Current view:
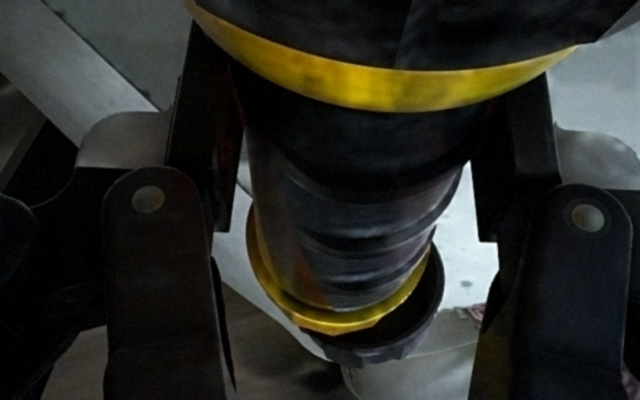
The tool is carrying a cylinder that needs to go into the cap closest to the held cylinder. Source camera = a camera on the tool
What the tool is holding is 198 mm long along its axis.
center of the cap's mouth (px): [363, 273]
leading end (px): [334, 260]
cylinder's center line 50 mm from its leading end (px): [343, 197]
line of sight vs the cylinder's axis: 18°
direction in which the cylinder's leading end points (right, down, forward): [-0.03, 0.38, 0.92]
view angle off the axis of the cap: 26°
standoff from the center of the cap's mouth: 14.7 mm
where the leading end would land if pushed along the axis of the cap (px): [336, 281]
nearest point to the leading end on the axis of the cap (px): [362, 252]

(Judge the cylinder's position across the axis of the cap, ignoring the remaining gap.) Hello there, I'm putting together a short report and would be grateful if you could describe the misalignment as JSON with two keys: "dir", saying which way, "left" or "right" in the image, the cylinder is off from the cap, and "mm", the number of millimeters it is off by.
{"dir": "left", "mm": 9.0}

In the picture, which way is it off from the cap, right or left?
left

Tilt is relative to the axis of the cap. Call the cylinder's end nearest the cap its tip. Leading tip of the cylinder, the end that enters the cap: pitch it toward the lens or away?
Toward the lens

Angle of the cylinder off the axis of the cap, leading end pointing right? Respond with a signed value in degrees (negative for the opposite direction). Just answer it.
-5
